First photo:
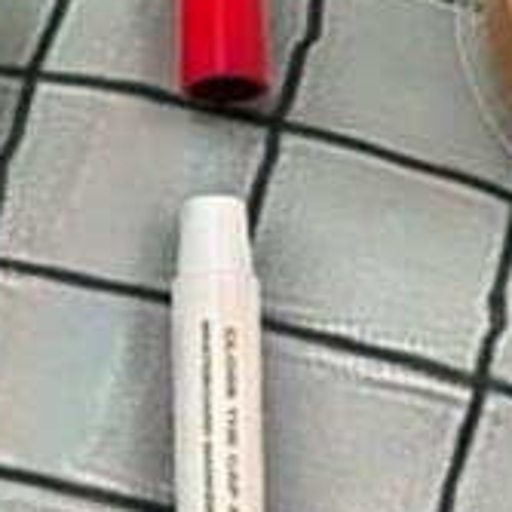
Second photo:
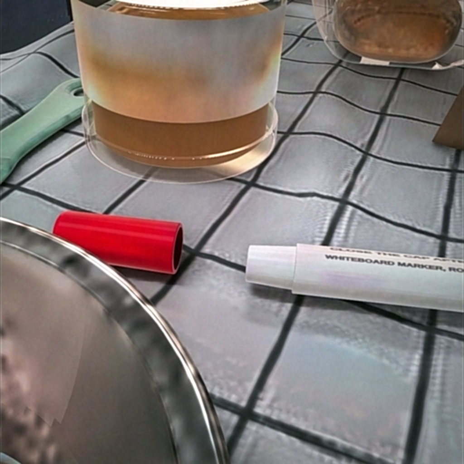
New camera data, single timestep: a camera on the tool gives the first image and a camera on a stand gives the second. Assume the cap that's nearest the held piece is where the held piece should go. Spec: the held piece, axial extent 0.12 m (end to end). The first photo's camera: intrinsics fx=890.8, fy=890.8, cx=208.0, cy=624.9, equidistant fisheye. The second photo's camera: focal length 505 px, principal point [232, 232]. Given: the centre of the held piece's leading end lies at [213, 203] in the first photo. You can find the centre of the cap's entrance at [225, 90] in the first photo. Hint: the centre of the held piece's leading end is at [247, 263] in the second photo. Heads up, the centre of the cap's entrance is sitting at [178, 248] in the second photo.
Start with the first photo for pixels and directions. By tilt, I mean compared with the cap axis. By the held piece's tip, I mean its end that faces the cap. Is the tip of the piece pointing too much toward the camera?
No
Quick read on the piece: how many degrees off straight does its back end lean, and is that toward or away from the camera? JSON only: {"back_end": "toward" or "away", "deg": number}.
{"back_end": "toward", "deg": 3}
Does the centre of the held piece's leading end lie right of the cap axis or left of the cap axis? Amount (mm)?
left, 2.7 mm
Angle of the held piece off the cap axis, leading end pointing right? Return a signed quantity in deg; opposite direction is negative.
1
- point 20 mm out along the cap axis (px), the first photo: [229, 193]
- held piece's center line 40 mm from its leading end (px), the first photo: [218, 428]
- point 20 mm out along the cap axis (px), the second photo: [242, 256]
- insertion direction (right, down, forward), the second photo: [-0.99, -0.12, 0.07]
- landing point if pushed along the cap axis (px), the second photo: [176, 254]
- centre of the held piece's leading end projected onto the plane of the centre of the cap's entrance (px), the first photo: [209, 90]
